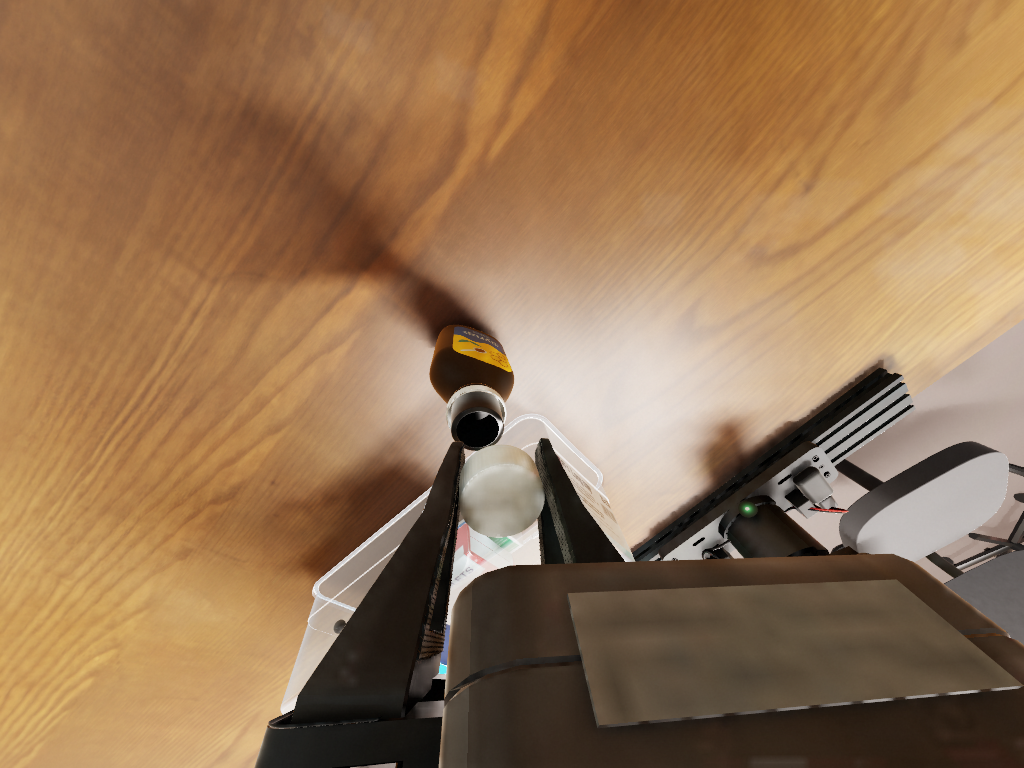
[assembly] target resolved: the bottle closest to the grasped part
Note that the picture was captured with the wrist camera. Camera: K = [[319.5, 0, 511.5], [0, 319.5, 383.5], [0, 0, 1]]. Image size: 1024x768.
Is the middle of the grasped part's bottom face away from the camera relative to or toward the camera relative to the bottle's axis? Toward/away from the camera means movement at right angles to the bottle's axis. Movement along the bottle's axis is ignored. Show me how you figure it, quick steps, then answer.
Leading end at (499, 480), bottle at (477, 430)
Gap along the axis ≈ 30.8 mm
Pushed straight on, it lands at (491, 434)
Its miss has a component of 6.2 px away from the camera
Scale that way ≈ 1.78 px/mm
Offset = 6.2 / 1.78 = 3.5 mm
=> away
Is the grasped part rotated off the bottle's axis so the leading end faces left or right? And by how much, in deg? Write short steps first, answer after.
Leading end at (499, 480)
10 mm back along its center line: (501, 496)
If it were straight, that would be at (502, 500)
The difference has a component of 0.1 px left
At about 2.82 px/mm, that's 0.1 / 2.82 = 0.0 mm
Its tail end leans asin(0.0 / 10) = 0° that way
=> 0°
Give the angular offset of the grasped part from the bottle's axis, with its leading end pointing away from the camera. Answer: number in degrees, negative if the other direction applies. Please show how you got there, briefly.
Leading end at (499, 480)
10 mm back along its center line: (501, 496)
If it were straight, that would be at (502, 500)
The difference has a component of 3.9 px toward the camera
At about 2.06 px/mm, that's 3.9 / 2.06 = 1.9 mm
Its tail end leans asin(1.9 / 10) = 11° that way, so its leading end points away from the camera
=> 11
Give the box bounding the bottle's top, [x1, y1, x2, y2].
[451, 407, 504, 451]
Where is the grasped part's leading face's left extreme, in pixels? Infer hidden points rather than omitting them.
(459, 486)
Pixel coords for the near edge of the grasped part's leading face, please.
(494, 444)
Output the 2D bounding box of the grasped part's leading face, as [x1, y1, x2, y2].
[459, 444, 538, 514]
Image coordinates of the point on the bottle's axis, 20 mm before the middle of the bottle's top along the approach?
(480, 457)
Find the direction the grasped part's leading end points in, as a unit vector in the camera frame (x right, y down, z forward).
[-0.13, -0.26, 0.96]
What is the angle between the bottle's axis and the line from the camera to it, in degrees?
34
